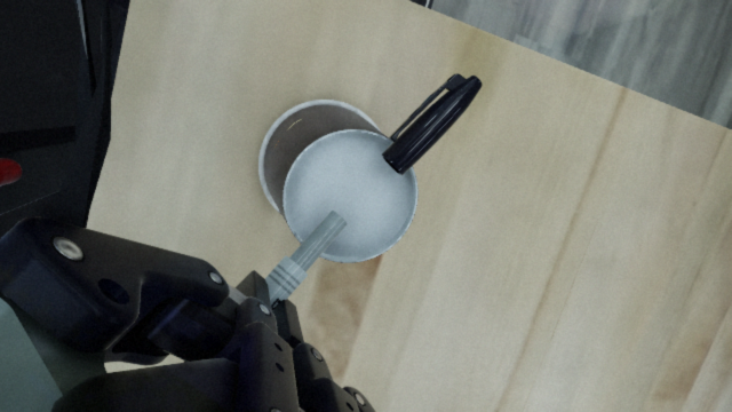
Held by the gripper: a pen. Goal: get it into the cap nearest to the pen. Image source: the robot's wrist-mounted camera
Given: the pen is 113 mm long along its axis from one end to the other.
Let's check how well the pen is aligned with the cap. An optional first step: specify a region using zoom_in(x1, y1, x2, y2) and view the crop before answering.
zoom_in(250, 120, 410, 280)
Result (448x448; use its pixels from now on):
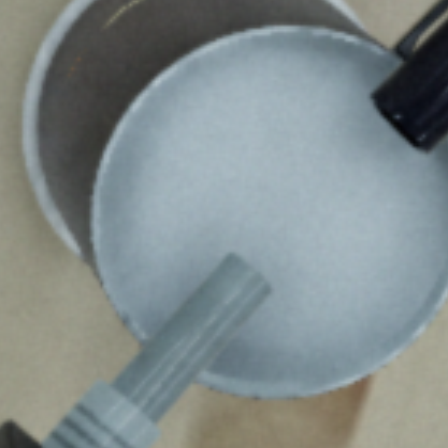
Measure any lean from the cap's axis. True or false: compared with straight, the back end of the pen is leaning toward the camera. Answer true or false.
true
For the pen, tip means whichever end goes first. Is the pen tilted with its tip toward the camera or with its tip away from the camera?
It's tilted 18° with its tip away from the camera.
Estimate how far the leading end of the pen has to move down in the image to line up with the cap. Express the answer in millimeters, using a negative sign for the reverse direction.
-0.1
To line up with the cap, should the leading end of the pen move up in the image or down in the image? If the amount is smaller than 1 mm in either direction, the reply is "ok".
ok
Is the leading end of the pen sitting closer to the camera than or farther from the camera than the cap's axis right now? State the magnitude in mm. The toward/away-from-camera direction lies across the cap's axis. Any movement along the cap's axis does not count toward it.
Can't tell exactly from this view: somewhere between 12.0 mm closer and 12.0 mm farther. A closer look or another angle would help.
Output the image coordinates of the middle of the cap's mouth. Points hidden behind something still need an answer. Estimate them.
(397, 126)
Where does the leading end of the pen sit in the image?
(249, 272)
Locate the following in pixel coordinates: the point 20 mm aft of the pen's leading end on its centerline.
(161, 372)
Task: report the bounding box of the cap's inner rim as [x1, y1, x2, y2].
[373, 102, 421, 150]
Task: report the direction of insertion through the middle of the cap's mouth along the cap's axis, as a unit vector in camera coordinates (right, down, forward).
[0.71, -0.70, -0.02]
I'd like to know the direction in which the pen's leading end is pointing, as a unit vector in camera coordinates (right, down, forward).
[0.63, -0.73, 0.28]
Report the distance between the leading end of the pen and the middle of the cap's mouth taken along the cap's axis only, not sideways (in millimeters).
31.4
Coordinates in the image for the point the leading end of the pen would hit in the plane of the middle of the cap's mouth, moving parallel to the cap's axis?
(398, 126)
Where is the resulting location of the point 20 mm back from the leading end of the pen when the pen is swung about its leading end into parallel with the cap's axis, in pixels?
(155, 365)
